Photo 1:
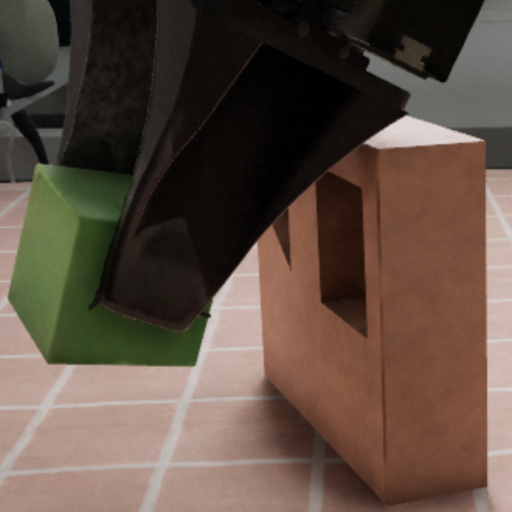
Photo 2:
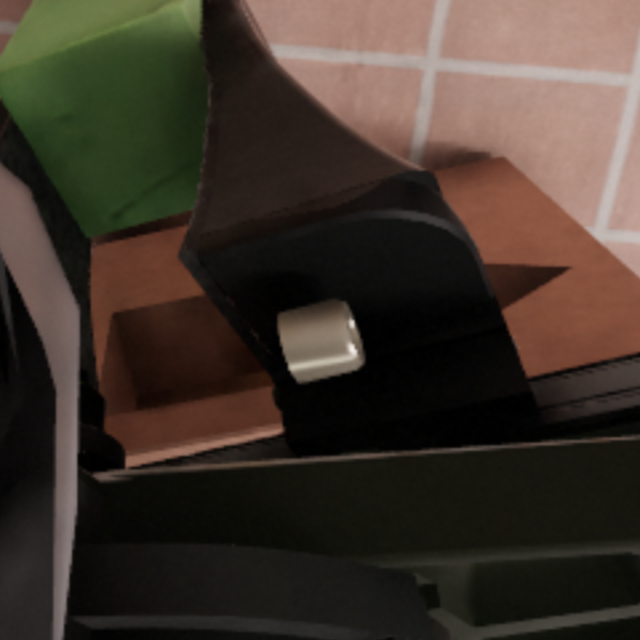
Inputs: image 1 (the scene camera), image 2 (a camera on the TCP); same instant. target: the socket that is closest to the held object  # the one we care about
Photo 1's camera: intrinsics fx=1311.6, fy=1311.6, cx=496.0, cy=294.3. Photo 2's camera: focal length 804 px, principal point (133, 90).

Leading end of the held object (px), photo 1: (187, 271)
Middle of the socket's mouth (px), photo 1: (340, 249)
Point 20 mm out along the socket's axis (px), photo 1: (259, 257)
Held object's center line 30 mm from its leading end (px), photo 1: (61, 259)
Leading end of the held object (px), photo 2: (183, 156)
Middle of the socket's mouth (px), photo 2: (191, 342)
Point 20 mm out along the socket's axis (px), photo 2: (165, 248)
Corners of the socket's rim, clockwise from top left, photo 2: (112, 313), (275, 279), (295, 381), (90, 420)
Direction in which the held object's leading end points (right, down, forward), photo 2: [0.44, 0.80, 0.41]
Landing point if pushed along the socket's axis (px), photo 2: (229, 326)
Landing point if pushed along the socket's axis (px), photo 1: (330, 255)

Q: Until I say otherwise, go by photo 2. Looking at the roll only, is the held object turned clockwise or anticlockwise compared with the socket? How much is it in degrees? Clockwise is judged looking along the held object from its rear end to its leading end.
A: Clockwise, 10.7 degrees

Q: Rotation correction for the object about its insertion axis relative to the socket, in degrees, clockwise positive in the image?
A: -10.7

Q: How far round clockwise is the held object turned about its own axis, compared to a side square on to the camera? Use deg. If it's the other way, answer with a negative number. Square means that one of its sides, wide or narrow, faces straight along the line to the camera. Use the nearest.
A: 22.3

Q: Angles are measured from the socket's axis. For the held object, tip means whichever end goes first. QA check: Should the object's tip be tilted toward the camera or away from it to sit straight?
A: The tip should be tilted 12.5° toward the camera.

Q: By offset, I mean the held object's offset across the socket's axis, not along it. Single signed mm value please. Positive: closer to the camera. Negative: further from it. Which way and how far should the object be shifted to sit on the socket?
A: 2.2

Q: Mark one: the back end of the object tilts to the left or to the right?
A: left

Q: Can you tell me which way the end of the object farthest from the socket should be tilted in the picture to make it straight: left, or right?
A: Right

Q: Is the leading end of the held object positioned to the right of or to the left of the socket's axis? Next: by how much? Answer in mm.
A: Right, 7.8 mm

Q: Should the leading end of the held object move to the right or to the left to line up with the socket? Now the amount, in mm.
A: Left, 7.8 mm

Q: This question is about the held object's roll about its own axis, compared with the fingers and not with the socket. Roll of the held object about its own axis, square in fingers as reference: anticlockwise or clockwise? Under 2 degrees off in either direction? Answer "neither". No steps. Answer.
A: Clockwise

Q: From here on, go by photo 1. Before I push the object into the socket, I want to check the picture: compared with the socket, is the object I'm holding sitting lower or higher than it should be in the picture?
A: lower
